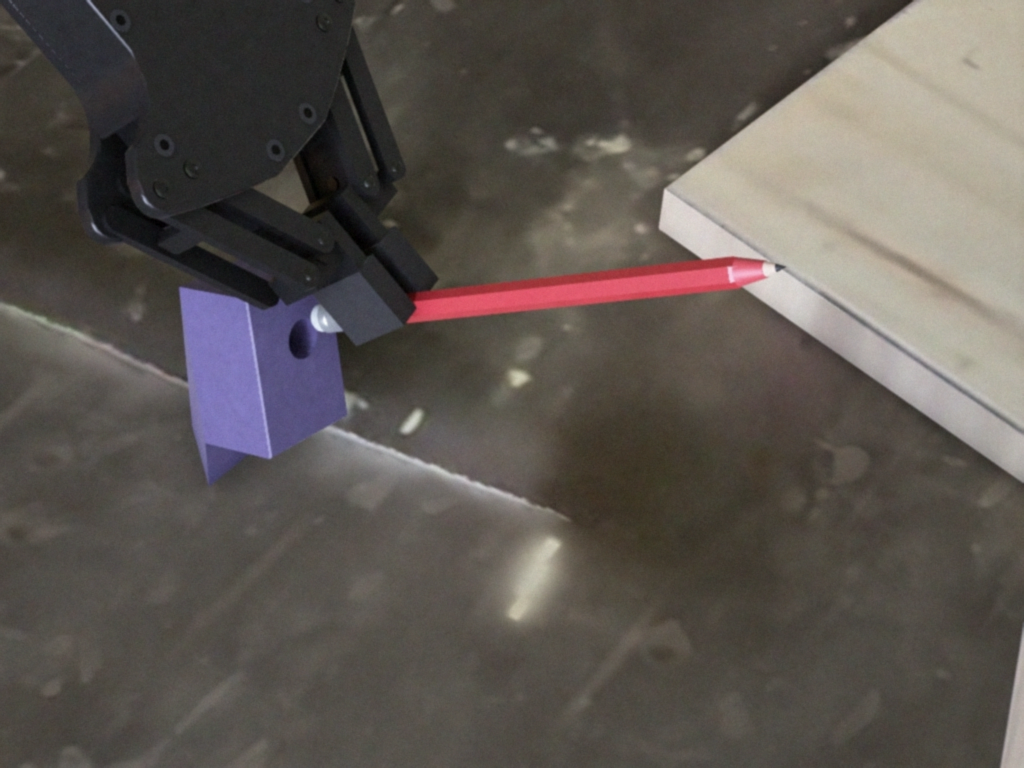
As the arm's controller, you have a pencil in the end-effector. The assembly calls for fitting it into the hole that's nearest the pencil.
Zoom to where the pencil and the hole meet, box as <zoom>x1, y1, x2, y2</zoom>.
<zoom>210, 250, 350, 390</zoom>
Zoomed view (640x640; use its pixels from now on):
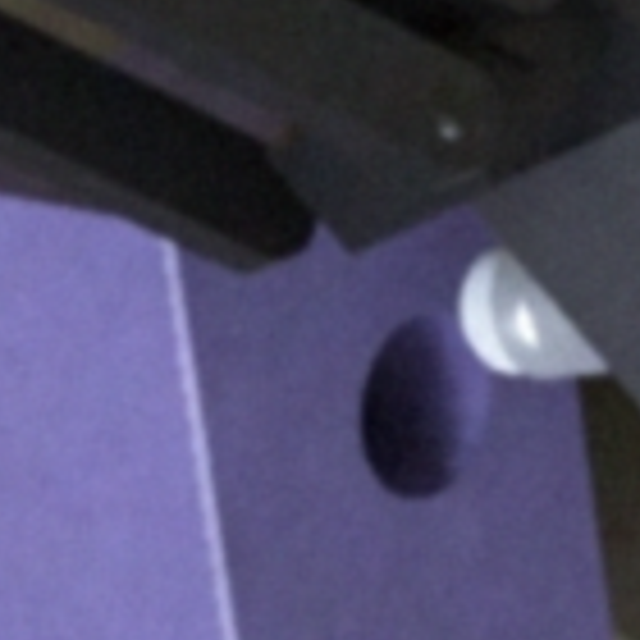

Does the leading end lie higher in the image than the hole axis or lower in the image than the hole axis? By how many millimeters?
Higher, 5.7 mm

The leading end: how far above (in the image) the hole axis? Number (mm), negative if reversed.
5.7

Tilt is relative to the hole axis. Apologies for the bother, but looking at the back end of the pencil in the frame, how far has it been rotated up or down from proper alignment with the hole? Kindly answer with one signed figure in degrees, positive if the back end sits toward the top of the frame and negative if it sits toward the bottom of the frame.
+13°

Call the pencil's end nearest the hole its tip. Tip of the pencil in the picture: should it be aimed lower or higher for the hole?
higher

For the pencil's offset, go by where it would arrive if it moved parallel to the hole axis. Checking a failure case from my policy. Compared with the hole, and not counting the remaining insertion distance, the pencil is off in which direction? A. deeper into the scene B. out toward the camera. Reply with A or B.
B
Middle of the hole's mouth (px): (425, 405)
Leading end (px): (492, 311)
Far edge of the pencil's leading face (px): (534, 319)
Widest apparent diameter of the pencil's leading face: 126 px
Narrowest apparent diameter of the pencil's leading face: 82 px
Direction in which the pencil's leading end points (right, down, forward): [-0.81, 0.07, 0.59]
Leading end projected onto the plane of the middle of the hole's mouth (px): (391, 291)
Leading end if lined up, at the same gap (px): (526, 426)
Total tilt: 13°
